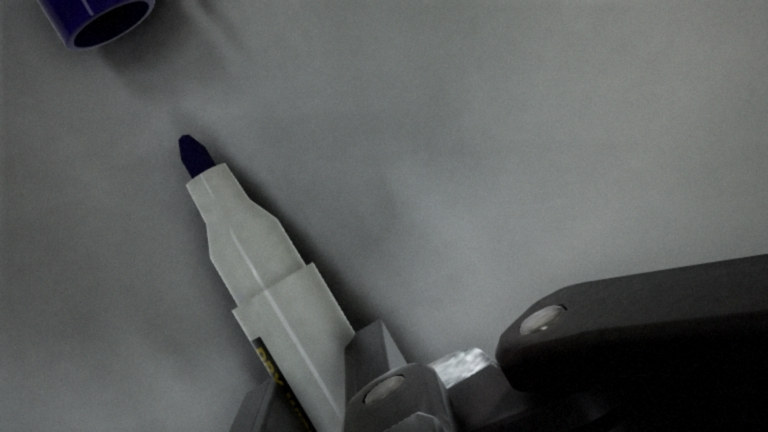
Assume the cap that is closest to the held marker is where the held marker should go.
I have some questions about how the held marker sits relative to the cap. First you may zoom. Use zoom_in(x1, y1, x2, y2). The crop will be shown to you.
zoom_in(20, 0, 380, 360)
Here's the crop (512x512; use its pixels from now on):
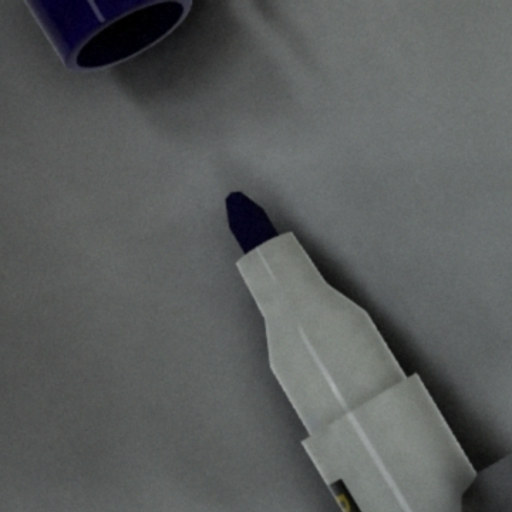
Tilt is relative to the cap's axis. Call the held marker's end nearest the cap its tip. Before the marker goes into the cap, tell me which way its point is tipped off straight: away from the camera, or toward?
Away
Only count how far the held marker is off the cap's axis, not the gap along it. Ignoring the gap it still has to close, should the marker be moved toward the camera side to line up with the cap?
Yes
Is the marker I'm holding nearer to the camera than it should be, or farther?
It's farther than it should be.
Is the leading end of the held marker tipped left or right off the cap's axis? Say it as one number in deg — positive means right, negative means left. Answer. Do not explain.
+1.2
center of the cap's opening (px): (130, 35)
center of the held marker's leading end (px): (230, 192)
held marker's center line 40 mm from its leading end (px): (411, 494)
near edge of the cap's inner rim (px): (120, 18)
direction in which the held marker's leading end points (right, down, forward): [-0.52, -0.86, 0.01]
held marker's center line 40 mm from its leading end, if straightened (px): (416, 488)
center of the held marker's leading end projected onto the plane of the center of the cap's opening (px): (134, 39)
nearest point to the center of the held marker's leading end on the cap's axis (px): (228, 190)
